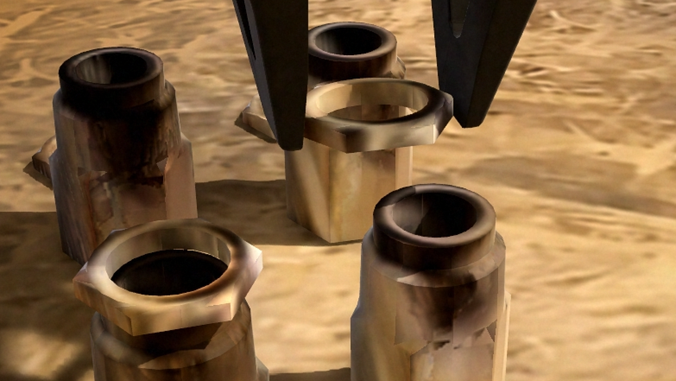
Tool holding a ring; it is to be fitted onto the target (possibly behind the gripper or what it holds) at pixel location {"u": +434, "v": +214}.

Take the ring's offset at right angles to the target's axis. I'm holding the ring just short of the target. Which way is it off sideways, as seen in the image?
Left.
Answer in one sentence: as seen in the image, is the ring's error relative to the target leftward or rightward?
Its error is leftward.
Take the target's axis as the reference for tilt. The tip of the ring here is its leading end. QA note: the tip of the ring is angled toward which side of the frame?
Right
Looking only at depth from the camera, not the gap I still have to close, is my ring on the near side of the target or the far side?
It's on the far side.
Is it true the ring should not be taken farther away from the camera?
Yes
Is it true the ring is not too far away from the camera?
No
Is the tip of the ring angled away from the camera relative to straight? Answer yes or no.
no
